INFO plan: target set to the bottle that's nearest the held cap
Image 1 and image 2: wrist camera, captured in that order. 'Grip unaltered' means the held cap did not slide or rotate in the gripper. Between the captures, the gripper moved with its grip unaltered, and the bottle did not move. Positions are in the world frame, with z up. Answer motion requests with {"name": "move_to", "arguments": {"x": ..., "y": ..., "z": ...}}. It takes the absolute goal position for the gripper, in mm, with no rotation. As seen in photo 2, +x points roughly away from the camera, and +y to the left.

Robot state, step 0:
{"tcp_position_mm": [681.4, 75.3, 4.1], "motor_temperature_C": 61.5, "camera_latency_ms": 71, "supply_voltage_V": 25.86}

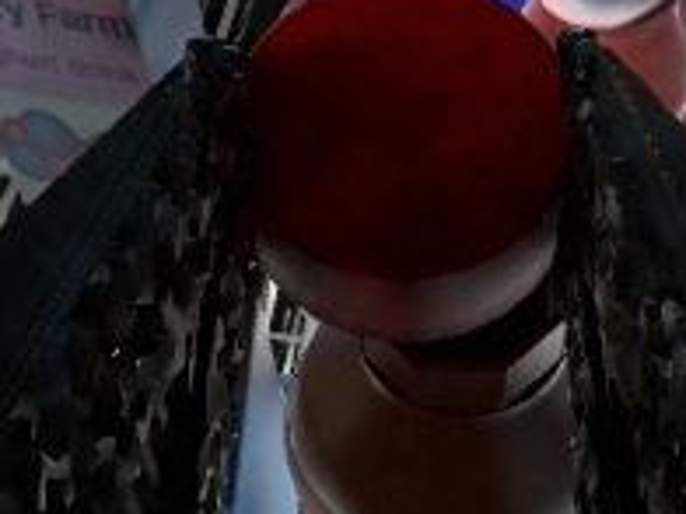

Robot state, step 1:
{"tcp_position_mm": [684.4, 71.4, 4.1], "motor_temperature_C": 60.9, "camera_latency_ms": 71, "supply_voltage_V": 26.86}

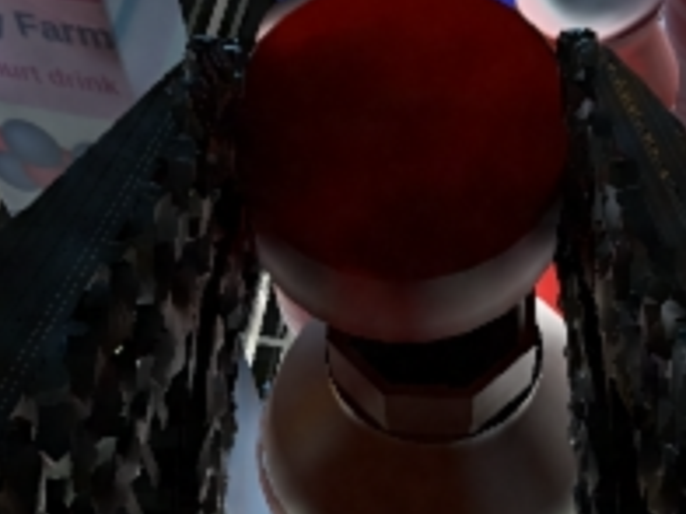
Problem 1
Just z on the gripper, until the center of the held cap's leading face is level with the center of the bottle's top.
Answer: {"name": "move_to", "arguments": {"x": 684.4, "y": 71.4, "z": -23.7}}

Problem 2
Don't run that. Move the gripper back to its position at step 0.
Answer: {"name": "move_to", "arguments": {"x": 681.4, "y": 75.3, "z": 4.1}}
